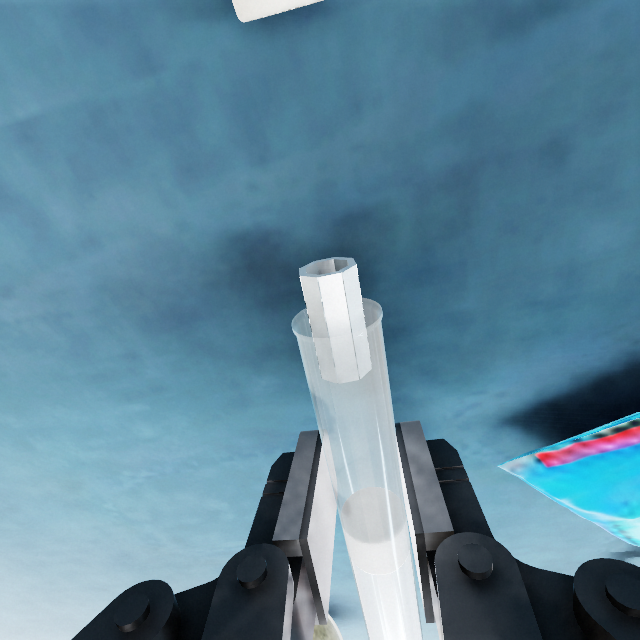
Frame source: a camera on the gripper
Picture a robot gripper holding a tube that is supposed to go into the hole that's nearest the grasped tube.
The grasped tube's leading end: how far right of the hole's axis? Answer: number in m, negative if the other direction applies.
-0.0028
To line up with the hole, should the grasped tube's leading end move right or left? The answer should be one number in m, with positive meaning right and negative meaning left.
0.0028
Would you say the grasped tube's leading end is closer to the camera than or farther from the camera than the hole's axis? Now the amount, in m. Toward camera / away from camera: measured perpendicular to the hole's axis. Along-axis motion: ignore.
Unclear from this view: somewhere between 0.0120 m closer and 0.0150 m farther. A closer look or another angle would help.
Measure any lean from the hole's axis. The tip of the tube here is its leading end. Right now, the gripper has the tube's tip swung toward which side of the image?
Right
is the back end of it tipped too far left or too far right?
left
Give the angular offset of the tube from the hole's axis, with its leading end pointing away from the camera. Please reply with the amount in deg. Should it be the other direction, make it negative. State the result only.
14
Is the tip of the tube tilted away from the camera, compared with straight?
Yes
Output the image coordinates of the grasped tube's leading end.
(326, 266)
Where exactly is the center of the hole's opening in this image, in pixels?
(285, 10)
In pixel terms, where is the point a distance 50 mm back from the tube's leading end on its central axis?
(361, 452)
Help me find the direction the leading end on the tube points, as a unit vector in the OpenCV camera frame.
[-0.18, -0.89, -0.41]
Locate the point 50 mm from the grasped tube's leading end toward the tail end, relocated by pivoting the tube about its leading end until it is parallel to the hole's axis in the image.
(362, 416)
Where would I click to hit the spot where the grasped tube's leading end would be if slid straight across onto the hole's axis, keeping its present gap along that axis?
(336, 246)
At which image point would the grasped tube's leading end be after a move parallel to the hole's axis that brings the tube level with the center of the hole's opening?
(266, 15)
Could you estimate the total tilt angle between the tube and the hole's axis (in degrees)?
14°
